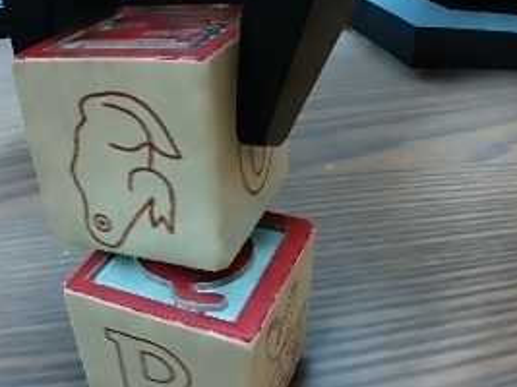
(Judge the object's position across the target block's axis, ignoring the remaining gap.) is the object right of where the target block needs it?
no
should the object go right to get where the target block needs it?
yes
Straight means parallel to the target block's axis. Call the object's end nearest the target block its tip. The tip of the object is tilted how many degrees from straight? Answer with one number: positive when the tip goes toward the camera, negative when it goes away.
+2°
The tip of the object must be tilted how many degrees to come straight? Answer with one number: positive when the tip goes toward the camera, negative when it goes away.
-2°
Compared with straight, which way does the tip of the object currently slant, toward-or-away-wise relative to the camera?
Toward the camera
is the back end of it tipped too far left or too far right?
left
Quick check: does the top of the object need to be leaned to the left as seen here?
No.
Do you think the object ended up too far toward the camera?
No
